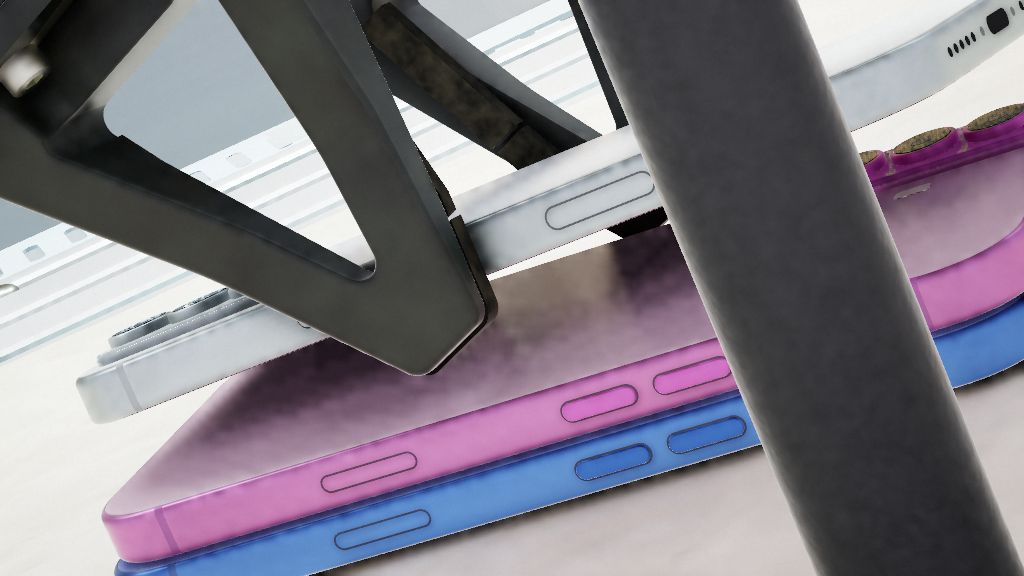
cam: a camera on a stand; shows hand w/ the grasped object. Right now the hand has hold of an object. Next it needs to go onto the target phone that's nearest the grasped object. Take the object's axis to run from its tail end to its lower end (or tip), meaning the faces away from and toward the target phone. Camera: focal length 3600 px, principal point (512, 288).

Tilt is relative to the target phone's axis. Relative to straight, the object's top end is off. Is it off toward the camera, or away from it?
away

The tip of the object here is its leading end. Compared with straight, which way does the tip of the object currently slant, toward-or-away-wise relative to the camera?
Toward the camera

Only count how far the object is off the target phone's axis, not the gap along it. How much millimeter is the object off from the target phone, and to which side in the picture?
3 mm to the right

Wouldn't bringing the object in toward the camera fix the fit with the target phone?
Yes

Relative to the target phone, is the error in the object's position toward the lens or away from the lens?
Away from the lens

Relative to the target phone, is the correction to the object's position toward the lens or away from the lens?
Toward the lens
